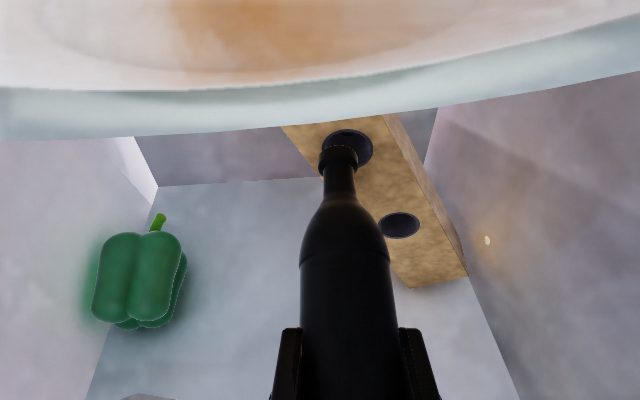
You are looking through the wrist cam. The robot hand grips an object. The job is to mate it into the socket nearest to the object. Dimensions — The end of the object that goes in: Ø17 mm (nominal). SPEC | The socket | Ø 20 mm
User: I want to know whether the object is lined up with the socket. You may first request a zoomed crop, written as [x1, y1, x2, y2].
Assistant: [250, 100, 480, 330]
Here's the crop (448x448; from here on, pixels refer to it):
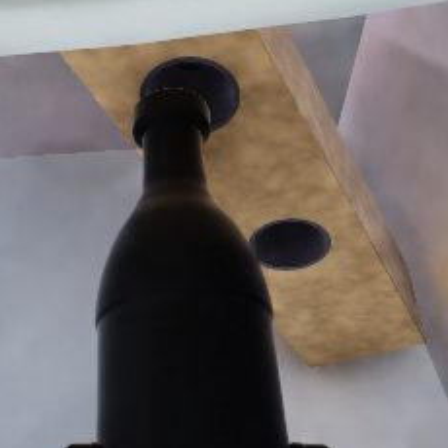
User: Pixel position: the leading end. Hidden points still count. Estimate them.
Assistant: (170, 111)
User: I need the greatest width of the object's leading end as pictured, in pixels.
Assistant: 77 px
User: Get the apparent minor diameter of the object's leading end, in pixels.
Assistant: 51 px
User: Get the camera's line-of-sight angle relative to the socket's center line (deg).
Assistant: 39°
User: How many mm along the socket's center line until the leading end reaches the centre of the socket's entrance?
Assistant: 5.3 mm
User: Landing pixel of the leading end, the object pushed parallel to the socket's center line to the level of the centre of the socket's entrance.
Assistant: (171, 96)
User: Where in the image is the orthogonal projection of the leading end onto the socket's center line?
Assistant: (189, 113)
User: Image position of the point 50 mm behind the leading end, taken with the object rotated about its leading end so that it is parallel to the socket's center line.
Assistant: (159, 301)
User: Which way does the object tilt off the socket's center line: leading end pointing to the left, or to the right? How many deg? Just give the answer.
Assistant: Left, 5°
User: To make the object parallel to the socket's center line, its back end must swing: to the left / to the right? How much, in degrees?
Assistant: Left, 5°
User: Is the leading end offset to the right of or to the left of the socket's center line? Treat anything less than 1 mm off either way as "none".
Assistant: Left
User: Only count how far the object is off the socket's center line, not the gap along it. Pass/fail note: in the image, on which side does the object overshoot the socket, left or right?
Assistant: Left
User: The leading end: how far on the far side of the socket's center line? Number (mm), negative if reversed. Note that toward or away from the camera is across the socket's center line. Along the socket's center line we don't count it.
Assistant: -0.4
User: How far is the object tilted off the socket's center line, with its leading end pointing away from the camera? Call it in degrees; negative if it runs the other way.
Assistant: -9
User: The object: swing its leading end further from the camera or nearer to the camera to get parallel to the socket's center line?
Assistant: Further
